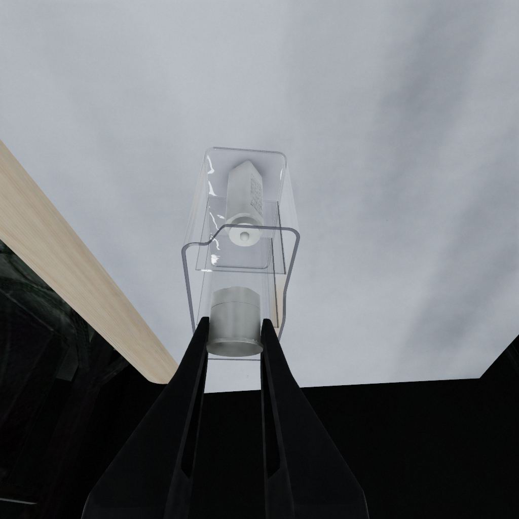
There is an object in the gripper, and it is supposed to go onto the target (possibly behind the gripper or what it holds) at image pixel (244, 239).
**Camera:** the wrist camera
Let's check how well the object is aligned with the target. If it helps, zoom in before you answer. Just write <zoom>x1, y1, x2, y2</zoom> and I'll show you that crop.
<zoom>150, 190, 350, 390</zoom>
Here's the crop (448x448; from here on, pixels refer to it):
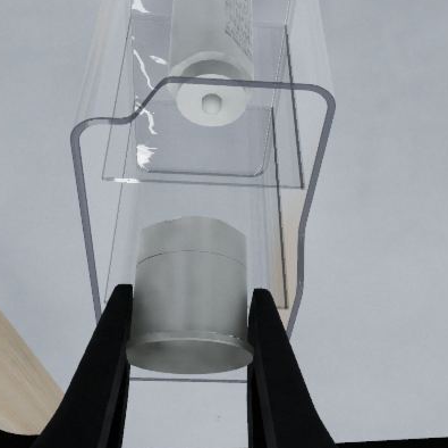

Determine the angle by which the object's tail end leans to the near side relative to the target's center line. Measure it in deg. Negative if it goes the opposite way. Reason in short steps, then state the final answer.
Leading end at (193, 239)
20 mm back along its center line: (189, 328)
If it were straight, that would be at (189, 320)
The difference has a component of 9.8 px to the far side
At about 2.44 px/mm, that's 9.8 / 2.44 = 4.0 mm
Its tail end leans asin(4.0 / 20) = 12° that way, so its leading end points to the near side
Answer: -12

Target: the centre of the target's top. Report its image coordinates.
(211, 111)

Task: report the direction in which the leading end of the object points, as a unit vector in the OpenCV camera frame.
[0.00, -0.85, 0.52]

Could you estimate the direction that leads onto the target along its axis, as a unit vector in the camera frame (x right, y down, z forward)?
[-0.01, -0.73, 0.68]

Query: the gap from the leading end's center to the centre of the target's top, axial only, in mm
42.3

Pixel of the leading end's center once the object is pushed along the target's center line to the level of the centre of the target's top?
(199, 110)

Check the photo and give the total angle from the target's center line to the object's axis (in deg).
12
